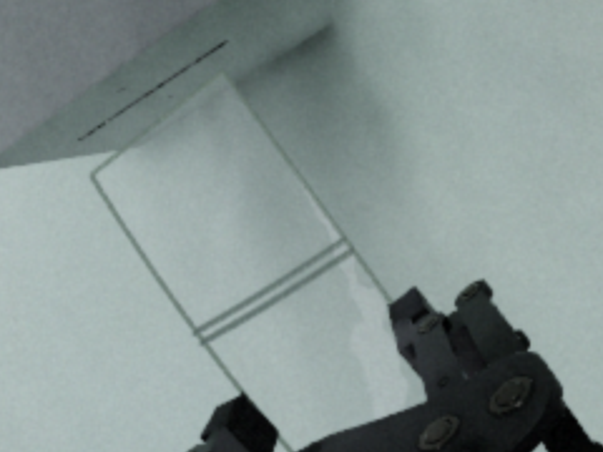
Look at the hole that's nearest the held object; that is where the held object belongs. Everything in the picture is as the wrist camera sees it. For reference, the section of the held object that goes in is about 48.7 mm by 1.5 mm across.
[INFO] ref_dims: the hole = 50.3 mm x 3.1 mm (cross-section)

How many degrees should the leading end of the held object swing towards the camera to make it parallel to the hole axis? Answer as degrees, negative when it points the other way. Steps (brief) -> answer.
If it were straight, the held object would be seen about 81° from end-on
It's seen about 76° from end-on
Its back end leans 81 - 76 = 5° closer to the camera, so its leading end points farther from the camera
Answer: 5
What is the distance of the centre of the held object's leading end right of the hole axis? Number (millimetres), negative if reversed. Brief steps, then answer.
Leading end at x=152, y=124, hole at x=149, y=93
Gap along the axis ≈ 7.7 mm
Pushed straight in, it lands at x=138, y=100
Its miss has a component of 13.3 px left
Scale that way ≈ 3.72 px/mm
Offset = 13.3 / 3.72 = 3.6 mm
Answer: -3.6
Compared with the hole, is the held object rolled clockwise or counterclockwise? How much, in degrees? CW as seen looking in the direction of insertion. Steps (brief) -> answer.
Across its leading end, its midline runs from x=88, y=174 to x=223, y=68
Matched to the hole, that would run from x=87, y=175 to x=224, y=68
So it's rolled about 2° counterclockwise
Answer: Counterclockwise, 2°
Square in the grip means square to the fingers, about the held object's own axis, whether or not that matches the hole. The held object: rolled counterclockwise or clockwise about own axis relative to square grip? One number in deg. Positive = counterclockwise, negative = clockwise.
1
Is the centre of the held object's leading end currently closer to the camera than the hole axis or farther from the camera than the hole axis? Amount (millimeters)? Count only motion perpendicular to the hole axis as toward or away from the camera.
Can't tell exactly from this view: somewhere between 2.0 mm closer and 12.0 mm farther. A closer look or another angle would help.
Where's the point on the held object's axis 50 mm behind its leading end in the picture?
x=261, y=281
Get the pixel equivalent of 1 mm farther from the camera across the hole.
0.8
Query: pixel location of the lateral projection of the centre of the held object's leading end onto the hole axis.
x=163, y=117
